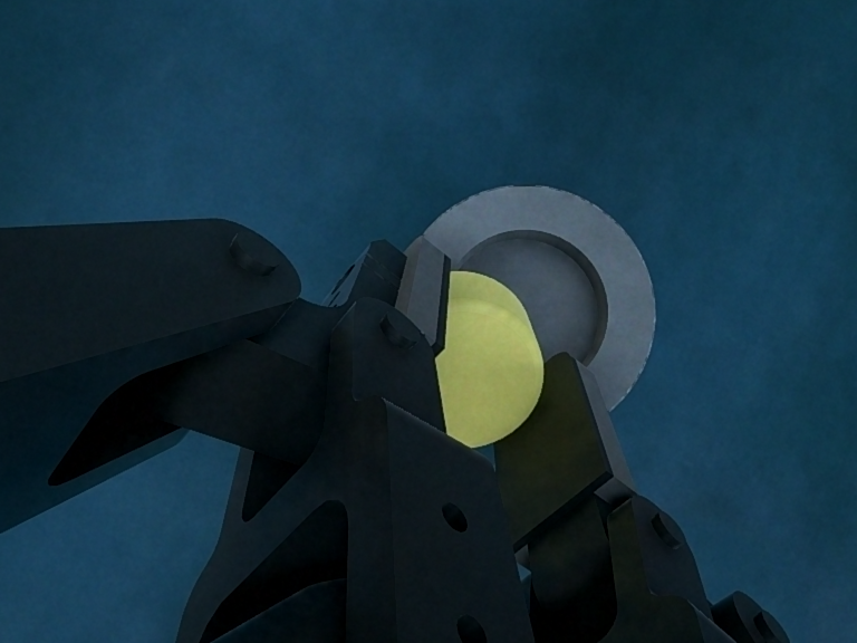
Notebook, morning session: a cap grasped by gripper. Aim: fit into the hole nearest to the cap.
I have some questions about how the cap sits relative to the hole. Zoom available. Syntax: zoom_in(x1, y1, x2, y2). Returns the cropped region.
zoom_in(230, 90, 730, 590)
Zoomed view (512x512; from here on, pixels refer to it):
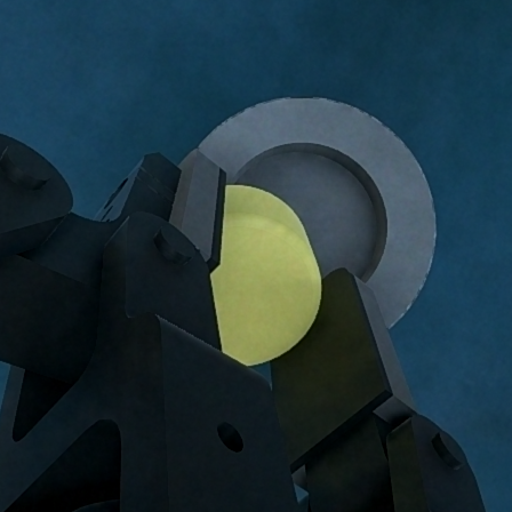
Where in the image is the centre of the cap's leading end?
(232, 258)
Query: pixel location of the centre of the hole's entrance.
(302, 225)
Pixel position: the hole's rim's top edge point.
(301, 142)
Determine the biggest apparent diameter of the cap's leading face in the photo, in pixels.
153 px
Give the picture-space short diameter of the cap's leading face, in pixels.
140 px
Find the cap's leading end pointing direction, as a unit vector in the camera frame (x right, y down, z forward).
[0.00, -0.37, 0.93]
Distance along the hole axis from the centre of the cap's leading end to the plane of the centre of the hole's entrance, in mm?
Unclear when looking along the axis: probably 1 to 16 mm. A look from the side would settle it.
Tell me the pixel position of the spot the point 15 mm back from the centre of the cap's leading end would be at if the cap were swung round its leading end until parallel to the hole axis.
(232, 253)
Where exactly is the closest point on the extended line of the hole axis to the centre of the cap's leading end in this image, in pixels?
(307, 220)
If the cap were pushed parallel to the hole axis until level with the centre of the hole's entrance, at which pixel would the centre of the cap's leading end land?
(232, 260)
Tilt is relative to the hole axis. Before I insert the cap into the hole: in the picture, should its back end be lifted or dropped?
Lifted
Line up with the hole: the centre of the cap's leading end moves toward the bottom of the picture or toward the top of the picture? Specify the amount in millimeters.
Up, 8 mm
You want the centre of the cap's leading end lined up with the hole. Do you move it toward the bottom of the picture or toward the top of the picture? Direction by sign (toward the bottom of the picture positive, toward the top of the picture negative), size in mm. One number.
-8
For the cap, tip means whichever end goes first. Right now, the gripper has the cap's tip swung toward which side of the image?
Left
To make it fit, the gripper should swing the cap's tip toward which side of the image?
Right
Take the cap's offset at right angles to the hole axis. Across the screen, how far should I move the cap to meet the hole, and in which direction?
15 mm to the right
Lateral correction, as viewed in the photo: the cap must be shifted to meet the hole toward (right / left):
Right
